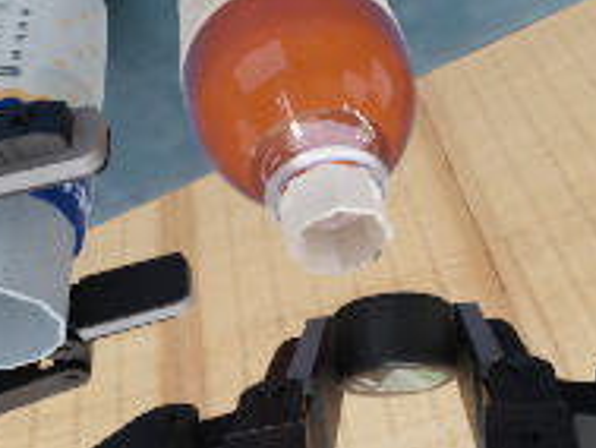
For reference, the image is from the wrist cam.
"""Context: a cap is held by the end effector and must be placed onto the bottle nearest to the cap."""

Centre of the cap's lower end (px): (391, 315)
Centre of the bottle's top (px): (341, 243)
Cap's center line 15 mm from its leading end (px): (397, 374)
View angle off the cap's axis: 69°
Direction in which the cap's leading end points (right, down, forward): [-0.09, -0.88, 0.46]
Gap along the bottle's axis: 11.2 mm
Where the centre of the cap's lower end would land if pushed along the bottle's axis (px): (380, 279)
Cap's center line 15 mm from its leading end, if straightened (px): (407, 368)
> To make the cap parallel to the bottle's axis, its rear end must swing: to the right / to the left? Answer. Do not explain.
Right
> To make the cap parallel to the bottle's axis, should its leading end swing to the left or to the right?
Left
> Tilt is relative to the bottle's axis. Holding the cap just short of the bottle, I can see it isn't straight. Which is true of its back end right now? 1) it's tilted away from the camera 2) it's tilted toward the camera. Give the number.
1
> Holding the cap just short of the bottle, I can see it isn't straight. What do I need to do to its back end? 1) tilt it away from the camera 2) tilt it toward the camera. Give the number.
2
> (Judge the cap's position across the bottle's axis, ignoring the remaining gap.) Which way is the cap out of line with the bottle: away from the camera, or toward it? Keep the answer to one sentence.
It is out of line away from the camera.
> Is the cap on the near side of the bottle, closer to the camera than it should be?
No
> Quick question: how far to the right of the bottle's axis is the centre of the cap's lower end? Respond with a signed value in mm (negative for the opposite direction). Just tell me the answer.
6.9
